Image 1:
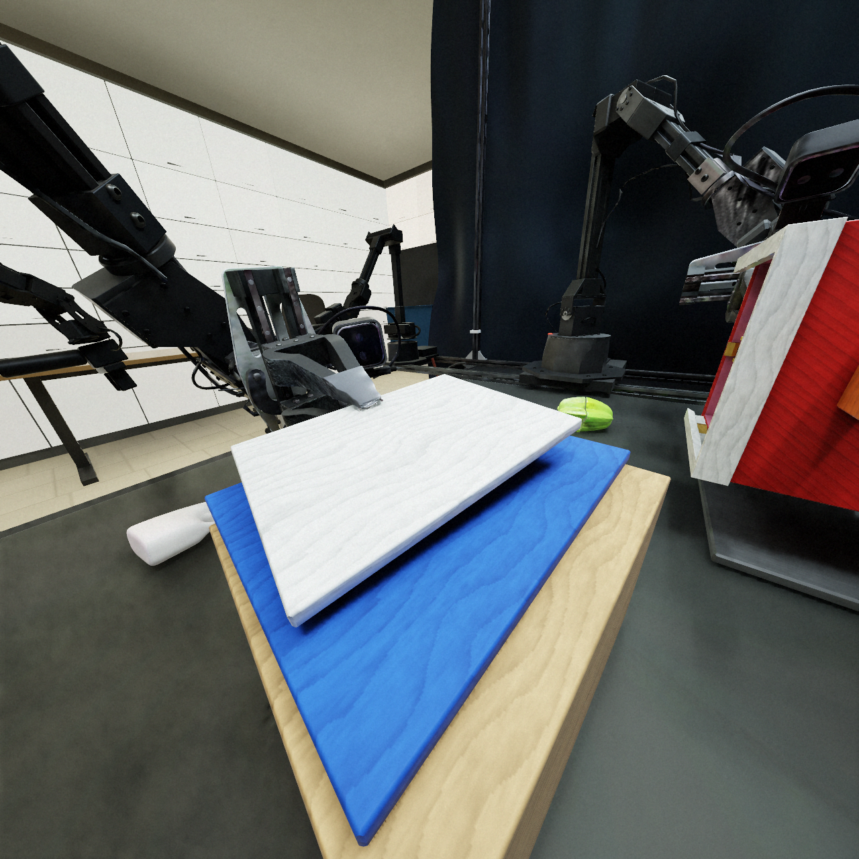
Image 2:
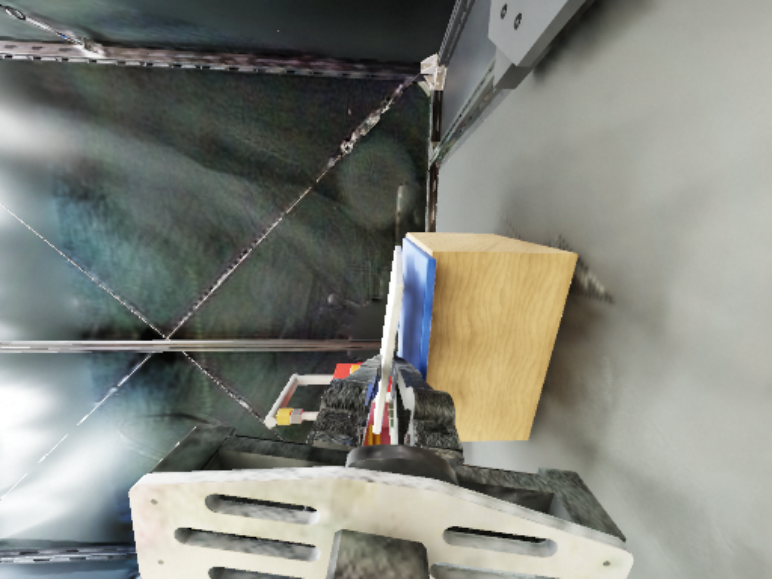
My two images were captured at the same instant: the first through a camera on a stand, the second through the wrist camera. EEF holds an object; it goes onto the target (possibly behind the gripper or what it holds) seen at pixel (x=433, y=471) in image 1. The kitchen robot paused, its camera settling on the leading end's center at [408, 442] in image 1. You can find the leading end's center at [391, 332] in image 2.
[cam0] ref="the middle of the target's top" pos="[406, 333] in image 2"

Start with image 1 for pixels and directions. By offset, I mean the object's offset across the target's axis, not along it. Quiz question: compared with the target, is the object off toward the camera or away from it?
Away from it
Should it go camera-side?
Yes.
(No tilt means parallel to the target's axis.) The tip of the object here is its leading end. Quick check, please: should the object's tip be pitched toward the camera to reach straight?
Yes
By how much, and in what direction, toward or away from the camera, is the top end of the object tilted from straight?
7° toward the camera
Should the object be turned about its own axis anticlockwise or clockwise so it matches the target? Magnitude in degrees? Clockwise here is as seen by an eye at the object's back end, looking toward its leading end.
7° anticlockwise
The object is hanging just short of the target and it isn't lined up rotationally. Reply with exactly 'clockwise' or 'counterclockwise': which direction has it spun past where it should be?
clockwise
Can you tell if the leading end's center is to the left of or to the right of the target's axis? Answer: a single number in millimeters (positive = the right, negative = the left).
-11.1
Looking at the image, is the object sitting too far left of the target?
Yes
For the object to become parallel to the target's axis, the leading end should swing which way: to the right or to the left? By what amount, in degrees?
1° left
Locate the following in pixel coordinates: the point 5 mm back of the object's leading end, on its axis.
[406, 433]
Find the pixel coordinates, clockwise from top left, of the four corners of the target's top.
[201, 495], [446, 404], [632, 450], [356, 848]
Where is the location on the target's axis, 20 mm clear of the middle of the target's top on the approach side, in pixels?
[431, 433]
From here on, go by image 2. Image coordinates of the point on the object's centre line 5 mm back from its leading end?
[386, 332]
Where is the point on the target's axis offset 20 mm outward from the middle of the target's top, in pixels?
[385, 333]
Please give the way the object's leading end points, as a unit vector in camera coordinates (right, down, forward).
[0.99, 0.13, 0.01]
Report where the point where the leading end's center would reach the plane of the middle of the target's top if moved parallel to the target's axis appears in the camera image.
[408, 332]
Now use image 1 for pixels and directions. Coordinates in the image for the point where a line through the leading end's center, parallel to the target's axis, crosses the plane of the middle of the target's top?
[410, 469]
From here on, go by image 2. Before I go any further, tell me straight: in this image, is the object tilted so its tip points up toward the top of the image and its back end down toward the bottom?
No
